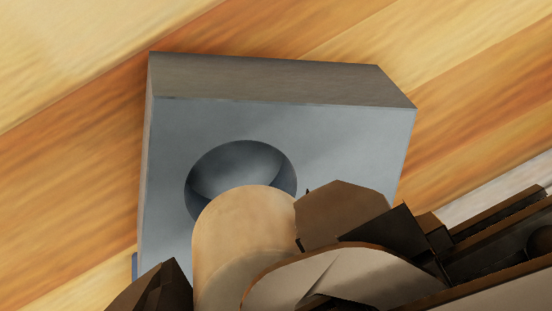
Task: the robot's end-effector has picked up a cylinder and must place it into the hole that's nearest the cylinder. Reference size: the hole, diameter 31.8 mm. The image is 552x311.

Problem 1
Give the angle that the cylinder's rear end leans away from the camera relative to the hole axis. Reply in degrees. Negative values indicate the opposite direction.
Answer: -9
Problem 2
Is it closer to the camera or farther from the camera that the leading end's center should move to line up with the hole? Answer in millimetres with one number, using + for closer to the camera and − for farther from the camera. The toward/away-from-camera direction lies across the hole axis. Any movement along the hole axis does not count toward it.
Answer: -4.2
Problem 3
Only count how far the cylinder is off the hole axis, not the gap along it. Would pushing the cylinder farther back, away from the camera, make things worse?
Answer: No
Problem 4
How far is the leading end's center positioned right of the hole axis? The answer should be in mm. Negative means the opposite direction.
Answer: -0.5
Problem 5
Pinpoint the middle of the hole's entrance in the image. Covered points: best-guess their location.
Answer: (241,190)
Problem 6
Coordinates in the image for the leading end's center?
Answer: (252,238)
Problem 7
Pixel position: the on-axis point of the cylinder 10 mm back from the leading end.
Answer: (257,260)
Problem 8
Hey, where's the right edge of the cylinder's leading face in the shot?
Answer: (311,222)
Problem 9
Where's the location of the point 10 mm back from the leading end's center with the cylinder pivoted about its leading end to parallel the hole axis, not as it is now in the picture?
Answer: (259,265)
